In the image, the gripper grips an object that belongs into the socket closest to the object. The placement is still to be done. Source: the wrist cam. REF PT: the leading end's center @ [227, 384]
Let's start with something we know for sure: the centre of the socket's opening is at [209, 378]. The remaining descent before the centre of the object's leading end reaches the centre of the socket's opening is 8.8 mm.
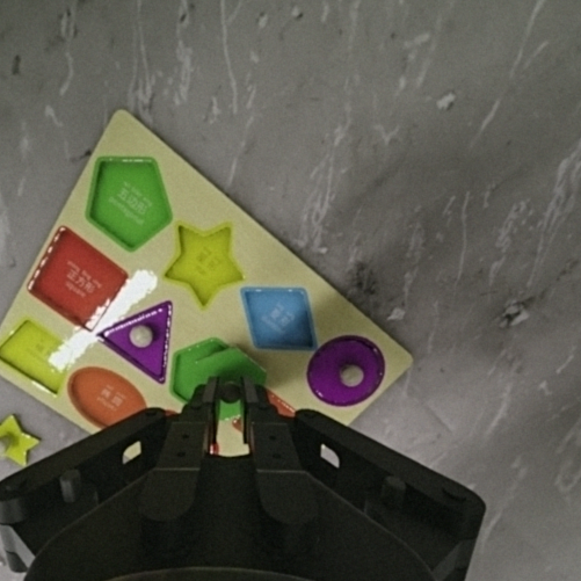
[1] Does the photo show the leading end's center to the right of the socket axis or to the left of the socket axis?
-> right

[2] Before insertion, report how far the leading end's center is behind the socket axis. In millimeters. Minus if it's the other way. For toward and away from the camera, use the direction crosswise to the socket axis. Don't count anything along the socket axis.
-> -1

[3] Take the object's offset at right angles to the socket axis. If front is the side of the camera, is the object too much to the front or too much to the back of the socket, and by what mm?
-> Too much to the front, 1 mm.

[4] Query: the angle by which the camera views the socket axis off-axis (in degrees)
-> 23

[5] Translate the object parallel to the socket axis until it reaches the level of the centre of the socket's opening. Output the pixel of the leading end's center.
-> [228, 378]

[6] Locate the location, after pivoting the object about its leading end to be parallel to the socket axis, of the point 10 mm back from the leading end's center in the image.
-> [227, 390]
